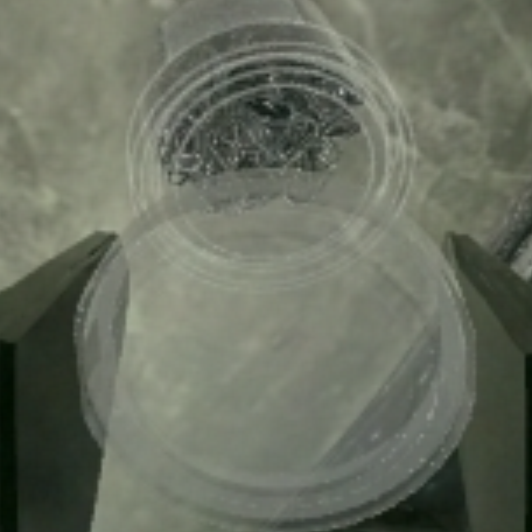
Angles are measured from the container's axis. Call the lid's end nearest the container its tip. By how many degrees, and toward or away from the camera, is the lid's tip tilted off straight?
15.9 degrees, away from the camera.

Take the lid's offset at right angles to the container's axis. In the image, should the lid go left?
No

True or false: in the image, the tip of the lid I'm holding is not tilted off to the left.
True

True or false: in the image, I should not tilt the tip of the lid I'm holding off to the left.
False

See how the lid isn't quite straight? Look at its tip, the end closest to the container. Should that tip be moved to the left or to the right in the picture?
Left
